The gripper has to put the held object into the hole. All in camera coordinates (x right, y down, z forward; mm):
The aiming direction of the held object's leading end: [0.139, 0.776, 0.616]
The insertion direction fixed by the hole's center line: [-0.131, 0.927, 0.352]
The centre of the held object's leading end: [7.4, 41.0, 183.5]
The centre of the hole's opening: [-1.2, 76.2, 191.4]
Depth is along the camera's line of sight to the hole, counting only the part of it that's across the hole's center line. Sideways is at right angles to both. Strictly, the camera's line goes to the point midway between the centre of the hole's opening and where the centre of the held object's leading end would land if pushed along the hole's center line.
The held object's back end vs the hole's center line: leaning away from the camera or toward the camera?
toward

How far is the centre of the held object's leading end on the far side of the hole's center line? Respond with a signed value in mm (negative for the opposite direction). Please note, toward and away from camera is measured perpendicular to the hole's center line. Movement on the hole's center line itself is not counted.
5.6

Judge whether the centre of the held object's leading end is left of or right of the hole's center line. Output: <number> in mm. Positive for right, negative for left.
3.2

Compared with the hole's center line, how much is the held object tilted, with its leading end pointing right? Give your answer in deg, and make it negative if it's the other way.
13
